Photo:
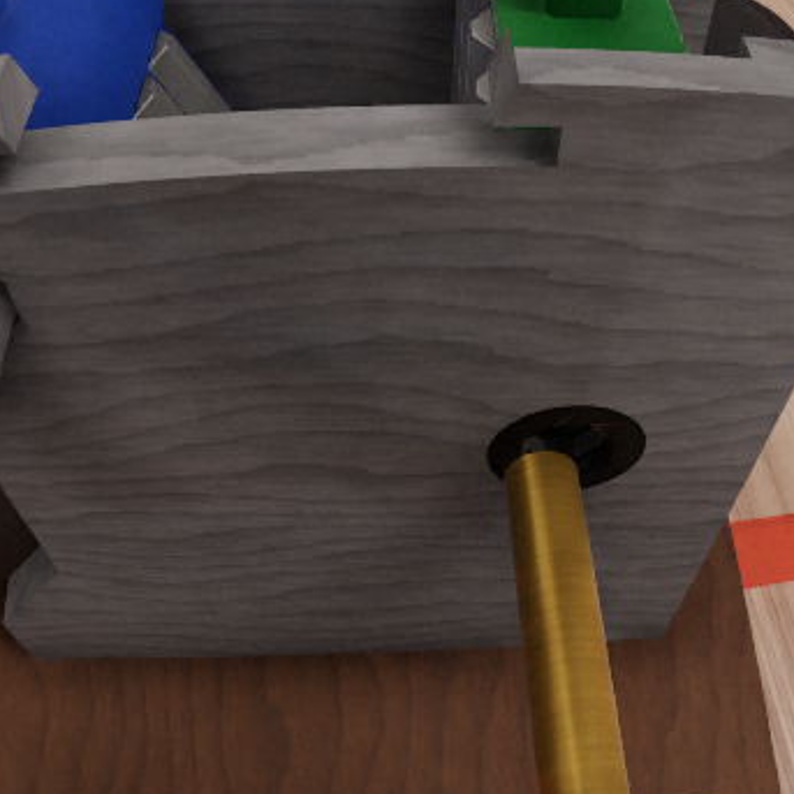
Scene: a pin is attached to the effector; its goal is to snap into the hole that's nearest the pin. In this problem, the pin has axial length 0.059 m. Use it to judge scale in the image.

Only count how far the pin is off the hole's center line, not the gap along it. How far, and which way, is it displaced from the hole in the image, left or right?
3.2 mm left
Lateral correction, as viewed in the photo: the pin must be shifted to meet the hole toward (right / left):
Right
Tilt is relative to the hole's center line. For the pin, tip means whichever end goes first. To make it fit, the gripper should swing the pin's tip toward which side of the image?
Right
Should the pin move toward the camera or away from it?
away
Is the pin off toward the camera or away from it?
toward
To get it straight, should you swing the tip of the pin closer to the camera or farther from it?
closer
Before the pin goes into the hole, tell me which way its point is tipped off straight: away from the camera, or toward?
Away
